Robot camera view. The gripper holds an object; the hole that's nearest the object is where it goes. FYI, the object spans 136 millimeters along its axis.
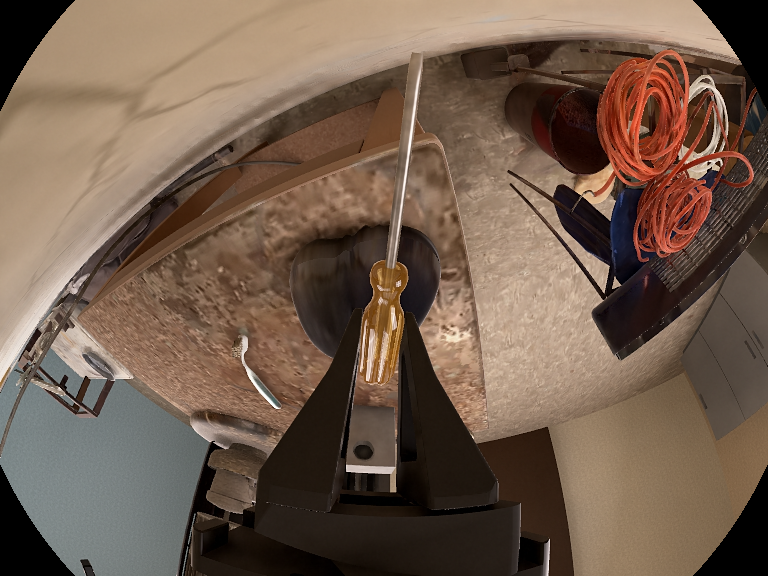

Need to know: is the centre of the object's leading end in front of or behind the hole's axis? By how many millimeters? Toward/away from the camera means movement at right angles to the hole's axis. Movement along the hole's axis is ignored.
2 mm in front

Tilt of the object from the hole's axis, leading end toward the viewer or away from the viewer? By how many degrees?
4 degrees toward

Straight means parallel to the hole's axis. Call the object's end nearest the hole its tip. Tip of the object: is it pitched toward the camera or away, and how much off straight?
Toward, 4°

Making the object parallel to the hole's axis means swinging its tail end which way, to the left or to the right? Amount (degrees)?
1 degree right

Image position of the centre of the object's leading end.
[375, 375]

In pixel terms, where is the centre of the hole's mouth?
[363, 449]

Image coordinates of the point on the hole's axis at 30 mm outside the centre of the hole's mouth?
[365, 440]

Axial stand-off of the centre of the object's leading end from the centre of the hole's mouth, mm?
Can't tell exactly at this size: probably 116 to 145 mm. A closer look would settle it.

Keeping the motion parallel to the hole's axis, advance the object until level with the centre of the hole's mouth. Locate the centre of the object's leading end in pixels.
[363, 451]

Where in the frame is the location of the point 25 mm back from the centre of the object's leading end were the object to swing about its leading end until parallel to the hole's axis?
[380, 346]

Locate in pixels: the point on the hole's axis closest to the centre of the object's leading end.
[376, 373]
